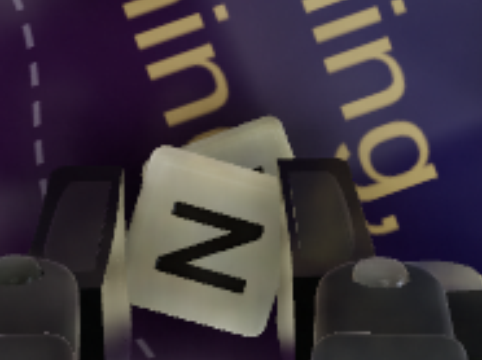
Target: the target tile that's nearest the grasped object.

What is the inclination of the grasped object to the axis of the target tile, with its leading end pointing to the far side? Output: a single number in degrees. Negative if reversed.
-1

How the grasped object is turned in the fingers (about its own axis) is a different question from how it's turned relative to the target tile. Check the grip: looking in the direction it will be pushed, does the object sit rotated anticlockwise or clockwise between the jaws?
It sits rotated clockwise between the jaws.

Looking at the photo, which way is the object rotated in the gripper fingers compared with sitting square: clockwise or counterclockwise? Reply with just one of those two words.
clockwise

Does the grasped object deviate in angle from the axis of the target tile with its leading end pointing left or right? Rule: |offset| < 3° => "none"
none

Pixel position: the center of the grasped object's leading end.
(208, 236)

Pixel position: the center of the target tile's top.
(234, 213)

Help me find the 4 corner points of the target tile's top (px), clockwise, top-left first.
(136, 171), (278, 118), (330, 254), (190, 306)

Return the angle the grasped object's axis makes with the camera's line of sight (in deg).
19°

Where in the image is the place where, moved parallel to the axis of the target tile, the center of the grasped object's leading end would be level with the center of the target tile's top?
(208, 210)
